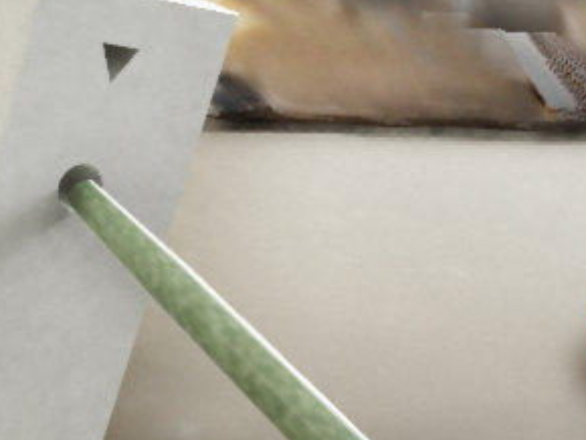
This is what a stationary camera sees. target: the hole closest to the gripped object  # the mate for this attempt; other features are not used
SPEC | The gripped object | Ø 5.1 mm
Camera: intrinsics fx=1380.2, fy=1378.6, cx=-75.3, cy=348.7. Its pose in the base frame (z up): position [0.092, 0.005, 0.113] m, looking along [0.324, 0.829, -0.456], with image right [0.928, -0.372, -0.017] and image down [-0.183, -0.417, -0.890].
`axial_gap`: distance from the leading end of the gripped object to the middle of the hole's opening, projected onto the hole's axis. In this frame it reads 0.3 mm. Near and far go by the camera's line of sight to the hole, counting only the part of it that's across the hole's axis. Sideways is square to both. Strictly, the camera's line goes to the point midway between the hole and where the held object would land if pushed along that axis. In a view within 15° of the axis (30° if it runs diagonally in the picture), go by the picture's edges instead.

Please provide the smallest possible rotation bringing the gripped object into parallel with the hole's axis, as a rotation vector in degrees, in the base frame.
[-9, 0, -1]
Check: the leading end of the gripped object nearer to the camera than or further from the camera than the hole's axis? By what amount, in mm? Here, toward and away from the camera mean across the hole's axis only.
0.0 mm
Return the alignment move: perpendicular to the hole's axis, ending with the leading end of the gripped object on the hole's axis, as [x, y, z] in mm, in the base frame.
[0.3, 0.0, 0.3]
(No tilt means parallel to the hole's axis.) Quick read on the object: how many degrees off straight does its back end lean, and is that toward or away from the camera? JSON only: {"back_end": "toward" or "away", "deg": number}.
{"back_end": "away", "deg": 7}
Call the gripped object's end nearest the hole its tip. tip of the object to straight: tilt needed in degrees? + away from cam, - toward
+7°
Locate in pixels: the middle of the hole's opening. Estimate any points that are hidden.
(80, 187)
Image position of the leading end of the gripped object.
(79, 191)
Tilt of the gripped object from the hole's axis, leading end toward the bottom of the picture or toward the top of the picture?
up
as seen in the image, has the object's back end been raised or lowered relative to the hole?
it's been lowered.
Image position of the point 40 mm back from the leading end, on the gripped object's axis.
(274, 386)
